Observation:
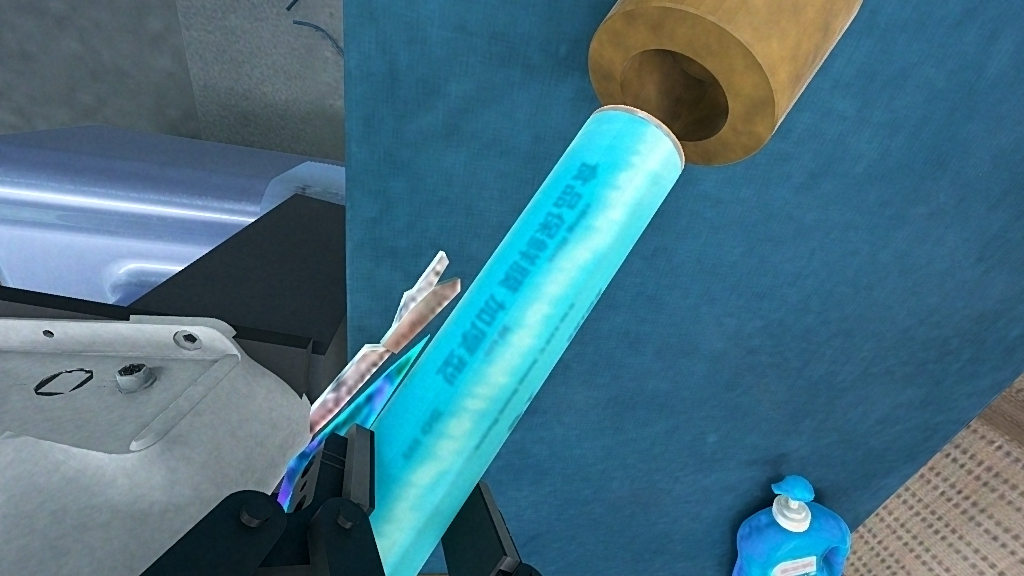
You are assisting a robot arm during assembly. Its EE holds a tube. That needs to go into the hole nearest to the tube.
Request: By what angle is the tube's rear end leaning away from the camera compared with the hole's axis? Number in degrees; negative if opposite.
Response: -4
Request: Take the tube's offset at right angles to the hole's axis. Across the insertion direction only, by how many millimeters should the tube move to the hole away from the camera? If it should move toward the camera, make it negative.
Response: -4.3 mm
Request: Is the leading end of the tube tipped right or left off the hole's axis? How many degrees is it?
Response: 1° left
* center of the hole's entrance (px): (670, 100)
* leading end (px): (635, 144)
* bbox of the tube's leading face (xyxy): [589, 101, 686, 180]
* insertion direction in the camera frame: [0.58, -0.81, 0.03]
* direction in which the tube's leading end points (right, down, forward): [0.57, -0.82, 0.11]
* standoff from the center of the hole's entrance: 19.8 mm
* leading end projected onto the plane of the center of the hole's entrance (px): (663, 104)
